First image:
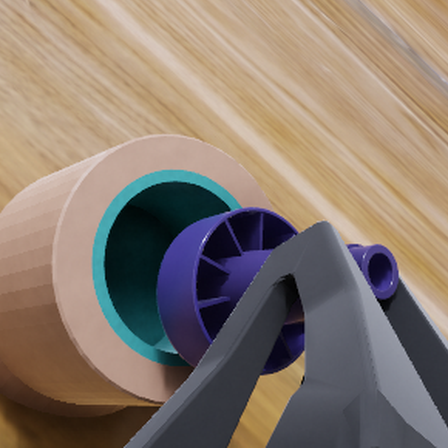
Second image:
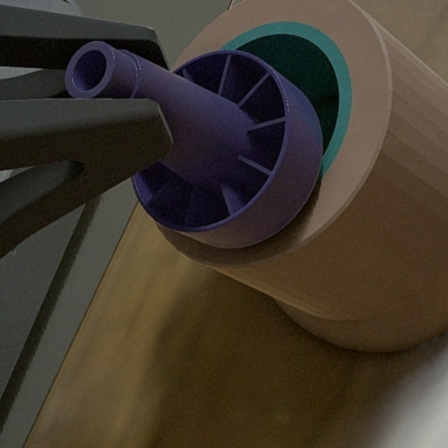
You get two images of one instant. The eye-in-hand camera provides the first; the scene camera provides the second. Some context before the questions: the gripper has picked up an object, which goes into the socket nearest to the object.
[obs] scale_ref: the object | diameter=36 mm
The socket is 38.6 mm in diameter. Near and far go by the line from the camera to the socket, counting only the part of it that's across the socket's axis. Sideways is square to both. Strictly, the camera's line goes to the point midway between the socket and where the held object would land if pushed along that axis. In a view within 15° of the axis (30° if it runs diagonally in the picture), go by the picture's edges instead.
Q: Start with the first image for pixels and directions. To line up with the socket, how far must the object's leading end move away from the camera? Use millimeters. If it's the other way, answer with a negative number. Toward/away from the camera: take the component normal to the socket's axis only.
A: -6.2
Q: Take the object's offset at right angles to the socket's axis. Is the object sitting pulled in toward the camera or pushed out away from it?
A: Pushed out away from the camera, 6.2 mm.
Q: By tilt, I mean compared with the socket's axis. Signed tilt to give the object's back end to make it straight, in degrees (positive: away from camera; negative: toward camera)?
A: -4°
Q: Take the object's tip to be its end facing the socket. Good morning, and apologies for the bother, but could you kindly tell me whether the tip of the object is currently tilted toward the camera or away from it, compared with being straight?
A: Toward
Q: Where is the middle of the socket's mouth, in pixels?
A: (183, 265)
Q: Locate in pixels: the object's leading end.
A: (216, 296)
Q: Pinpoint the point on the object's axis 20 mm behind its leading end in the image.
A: (275, 287)
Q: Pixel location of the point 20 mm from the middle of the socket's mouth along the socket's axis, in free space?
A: (234, 255)
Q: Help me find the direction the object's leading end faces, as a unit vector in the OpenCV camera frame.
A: [-0.72, 0.19, 0.67]
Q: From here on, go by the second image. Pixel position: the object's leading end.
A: (249, 164)
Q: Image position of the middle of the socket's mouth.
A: (256, 122)
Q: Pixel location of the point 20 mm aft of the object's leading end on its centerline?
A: (191, 131)
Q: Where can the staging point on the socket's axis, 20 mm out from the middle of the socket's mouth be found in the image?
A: (196, 83)
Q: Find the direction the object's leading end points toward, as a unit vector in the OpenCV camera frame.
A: [0.56, 0.27, 0.78]
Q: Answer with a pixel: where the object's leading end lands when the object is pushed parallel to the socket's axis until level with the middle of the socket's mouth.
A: (254, 168)
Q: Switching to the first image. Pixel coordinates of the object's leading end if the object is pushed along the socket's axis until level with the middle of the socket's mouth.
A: (211, 296)
